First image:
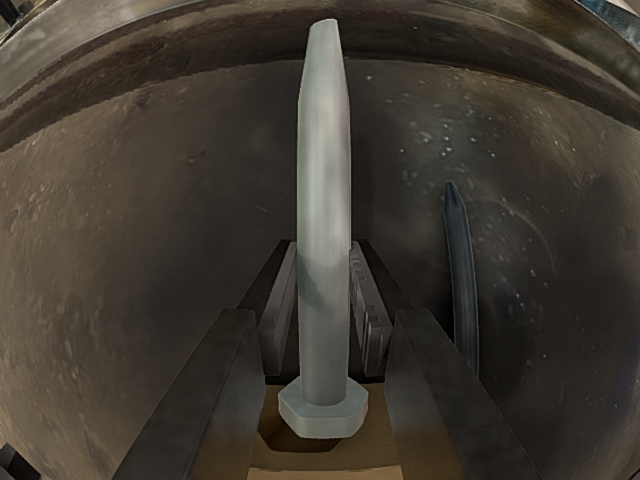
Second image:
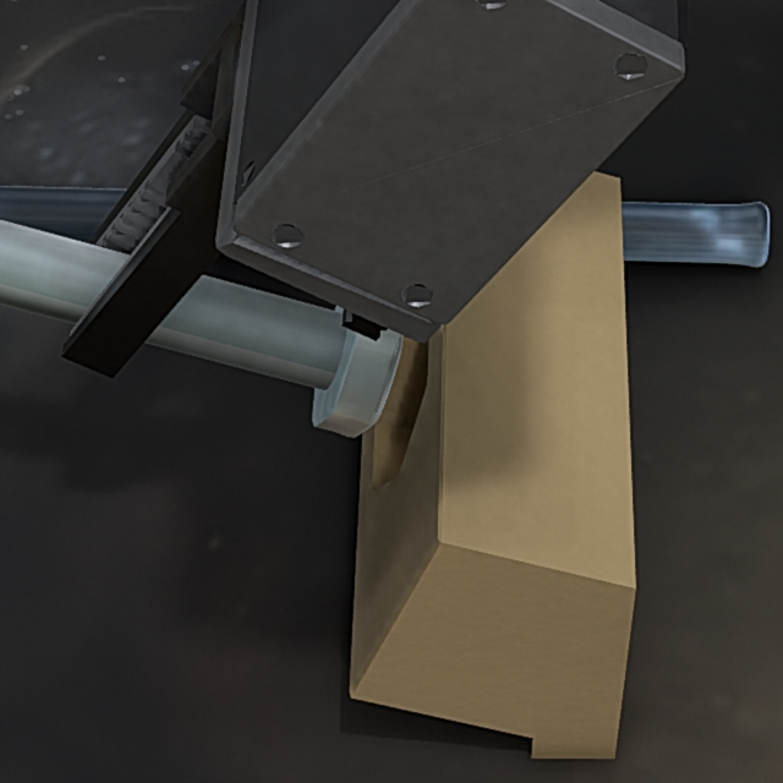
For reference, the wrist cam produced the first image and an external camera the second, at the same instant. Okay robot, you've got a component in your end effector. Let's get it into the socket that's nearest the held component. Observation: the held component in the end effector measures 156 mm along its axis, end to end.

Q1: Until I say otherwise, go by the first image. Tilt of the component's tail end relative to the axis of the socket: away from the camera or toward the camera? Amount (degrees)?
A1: 0°
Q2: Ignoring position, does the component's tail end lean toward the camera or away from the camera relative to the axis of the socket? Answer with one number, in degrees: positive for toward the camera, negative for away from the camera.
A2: 0
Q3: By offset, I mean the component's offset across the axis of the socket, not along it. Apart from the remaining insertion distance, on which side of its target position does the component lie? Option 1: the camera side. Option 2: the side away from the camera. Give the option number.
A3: 1
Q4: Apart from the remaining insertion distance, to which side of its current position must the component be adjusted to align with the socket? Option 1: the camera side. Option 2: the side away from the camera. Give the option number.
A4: 2
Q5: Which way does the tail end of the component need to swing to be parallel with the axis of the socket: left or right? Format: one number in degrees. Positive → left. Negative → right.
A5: 1
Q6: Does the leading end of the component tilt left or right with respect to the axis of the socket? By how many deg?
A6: 1° left
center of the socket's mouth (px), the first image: [301, 421]
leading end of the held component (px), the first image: [323, 415]
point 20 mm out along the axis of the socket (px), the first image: [299, 383]
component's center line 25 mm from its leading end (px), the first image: [323, 365]
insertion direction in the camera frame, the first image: [0.02, 1.00, 0.06]
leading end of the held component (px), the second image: [386, 366]
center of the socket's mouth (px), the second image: [400, 403]
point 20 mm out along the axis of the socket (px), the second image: [313, 381]
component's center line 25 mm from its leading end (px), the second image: [279, 337]
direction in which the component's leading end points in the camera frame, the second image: [0.94, 0.25, 0.22]
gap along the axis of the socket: 4 mm
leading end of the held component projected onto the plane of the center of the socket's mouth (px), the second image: [402, 370]
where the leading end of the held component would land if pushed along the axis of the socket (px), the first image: [323, 422]
